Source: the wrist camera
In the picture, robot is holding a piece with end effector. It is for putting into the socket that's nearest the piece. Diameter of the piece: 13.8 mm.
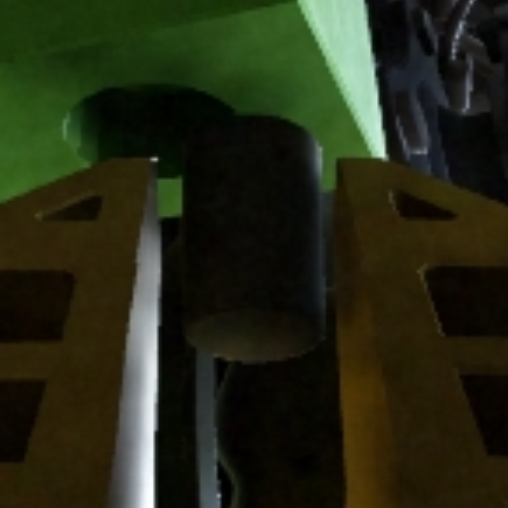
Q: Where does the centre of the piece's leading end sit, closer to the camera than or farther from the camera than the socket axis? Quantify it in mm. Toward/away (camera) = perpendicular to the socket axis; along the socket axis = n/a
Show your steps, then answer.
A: Leading end at (251, 149), socket at (154, 133)
Gap along the axis ≈ 3.1 mm
Pushed straight in, it lands at (250, 122)
Its miss has a component of 12.4 px closer to the camera
Scale that way ≈ 5.11 px/mm
Offset = 12.4 / 5.11 = 2.4 mm
Answer: closer, 2.4 mm
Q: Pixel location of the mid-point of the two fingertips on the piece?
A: (246, 189)
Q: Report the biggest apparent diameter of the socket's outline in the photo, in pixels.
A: 181 px
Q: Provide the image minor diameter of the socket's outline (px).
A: 95 px
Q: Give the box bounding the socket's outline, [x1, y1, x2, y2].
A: [63, 83, 244, 178]
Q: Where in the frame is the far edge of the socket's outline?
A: (156, 178)
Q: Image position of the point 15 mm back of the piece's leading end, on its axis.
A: (253, 301)
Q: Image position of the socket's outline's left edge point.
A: (62, 132)
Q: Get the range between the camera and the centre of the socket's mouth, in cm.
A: 10.8 cm
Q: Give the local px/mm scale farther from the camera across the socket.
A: 5.0
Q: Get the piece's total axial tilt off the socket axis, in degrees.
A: 1°
